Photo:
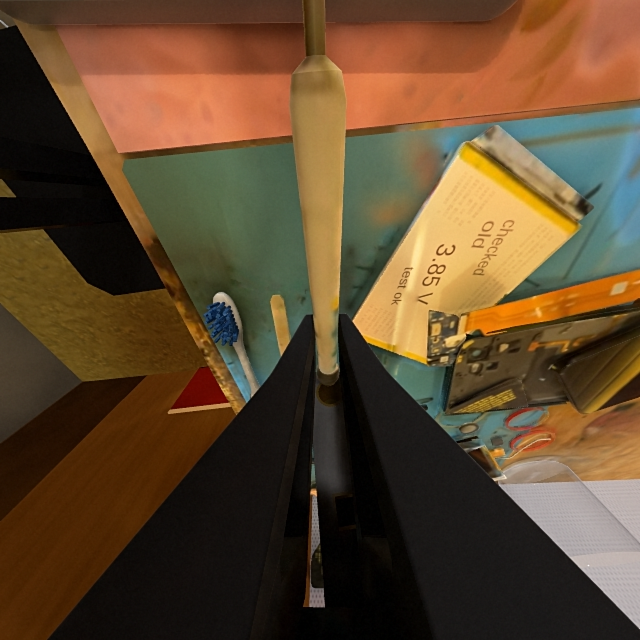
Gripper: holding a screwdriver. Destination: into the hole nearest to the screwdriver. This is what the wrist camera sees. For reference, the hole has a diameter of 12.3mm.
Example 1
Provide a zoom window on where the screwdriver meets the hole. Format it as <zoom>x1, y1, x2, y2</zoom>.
<zoom>260, 320, 380, 440</zoom>
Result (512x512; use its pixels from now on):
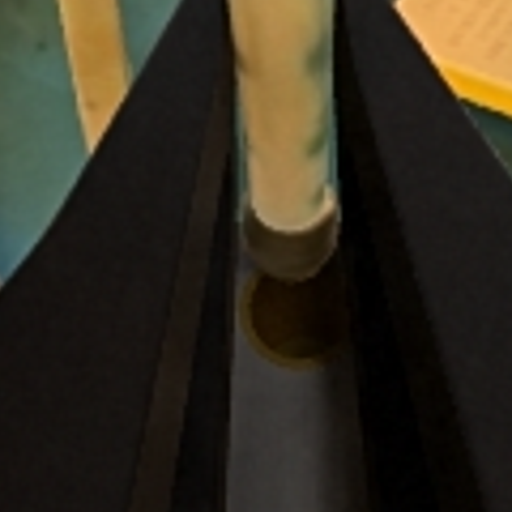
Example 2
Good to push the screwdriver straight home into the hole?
No. Swing the screwdriver's back end 5° to the far side, pivoting on its leading end. Shift the screwdriver 0.6 mm right and 6.2 mm to the near side. Then push it straight in.
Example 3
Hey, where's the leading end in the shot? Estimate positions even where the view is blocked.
(290,246)
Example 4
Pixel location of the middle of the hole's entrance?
(299,307)
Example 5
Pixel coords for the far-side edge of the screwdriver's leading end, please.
(287,210)
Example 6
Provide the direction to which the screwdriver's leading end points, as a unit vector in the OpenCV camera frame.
[0.05, 0.64, 0.76]
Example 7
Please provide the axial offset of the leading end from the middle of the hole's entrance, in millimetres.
3.7 mm
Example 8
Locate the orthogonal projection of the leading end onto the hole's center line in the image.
(298,294)
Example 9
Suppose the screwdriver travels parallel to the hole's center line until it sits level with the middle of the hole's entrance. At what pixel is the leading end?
(291,261)
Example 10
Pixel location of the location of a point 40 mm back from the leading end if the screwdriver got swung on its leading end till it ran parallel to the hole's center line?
(273,26)
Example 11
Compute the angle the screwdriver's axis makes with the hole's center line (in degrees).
5°
